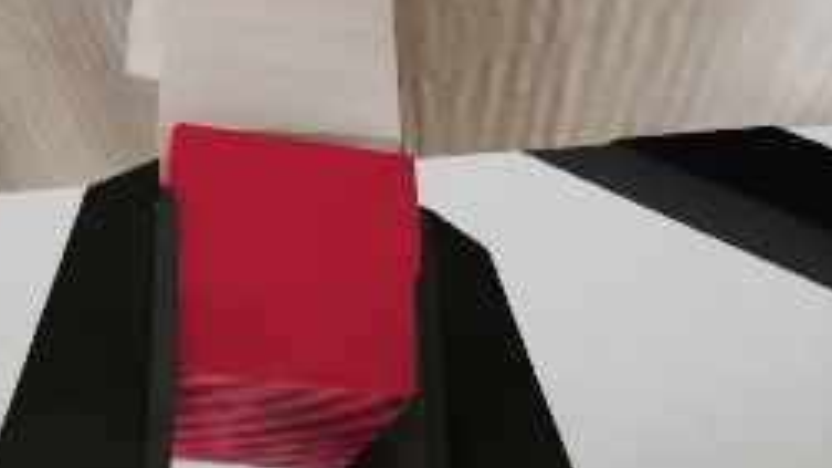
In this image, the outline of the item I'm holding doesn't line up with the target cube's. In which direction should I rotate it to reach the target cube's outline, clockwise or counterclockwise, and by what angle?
Counterclockwise, 10°.

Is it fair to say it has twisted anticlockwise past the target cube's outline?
No

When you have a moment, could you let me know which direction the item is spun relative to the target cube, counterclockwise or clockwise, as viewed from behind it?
Clockwise

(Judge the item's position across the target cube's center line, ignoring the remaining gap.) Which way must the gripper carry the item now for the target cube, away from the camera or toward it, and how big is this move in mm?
Away from the camera, 5.9 mm.
